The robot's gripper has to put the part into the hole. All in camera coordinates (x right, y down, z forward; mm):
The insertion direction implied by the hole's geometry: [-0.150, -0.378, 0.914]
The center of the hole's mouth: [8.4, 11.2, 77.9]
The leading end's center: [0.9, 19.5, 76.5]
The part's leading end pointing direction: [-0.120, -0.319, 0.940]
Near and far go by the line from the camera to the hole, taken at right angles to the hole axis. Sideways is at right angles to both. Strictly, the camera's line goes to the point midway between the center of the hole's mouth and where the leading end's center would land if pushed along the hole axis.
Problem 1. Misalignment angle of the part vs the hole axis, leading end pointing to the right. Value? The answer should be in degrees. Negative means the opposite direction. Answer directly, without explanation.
0

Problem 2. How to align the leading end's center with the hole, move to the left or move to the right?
right

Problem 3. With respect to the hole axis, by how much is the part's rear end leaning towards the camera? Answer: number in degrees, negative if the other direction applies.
4

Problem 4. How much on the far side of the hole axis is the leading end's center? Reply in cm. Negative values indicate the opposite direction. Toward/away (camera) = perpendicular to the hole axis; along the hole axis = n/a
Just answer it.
0.43
